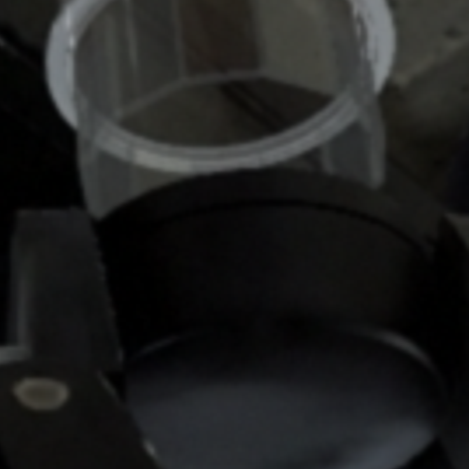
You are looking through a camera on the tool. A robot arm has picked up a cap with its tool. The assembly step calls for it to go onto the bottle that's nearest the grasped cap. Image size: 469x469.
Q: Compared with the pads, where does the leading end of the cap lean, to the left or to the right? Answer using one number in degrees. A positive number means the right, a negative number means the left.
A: 0

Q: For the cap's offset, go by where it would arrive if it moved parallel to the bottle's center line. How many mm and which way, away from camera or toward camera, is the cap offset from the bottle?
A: 6.6 mm away from the camera.

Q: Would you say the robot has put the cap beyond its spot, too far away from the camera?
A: Yes
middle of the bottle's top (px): x=231, y=172
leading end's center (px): x=242, y=273
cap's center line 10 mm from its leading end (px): x=254, y=354
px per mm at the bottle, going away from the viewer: 5.9
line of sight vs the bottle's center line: 51°
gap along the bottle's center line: 8.5 mm
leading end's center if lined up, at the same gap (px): x=240, y=236
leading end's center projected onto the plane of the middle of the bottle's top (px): x=234, y=210
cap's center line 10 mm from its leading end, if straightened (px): x=253, y=353
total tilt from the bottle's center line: 2°
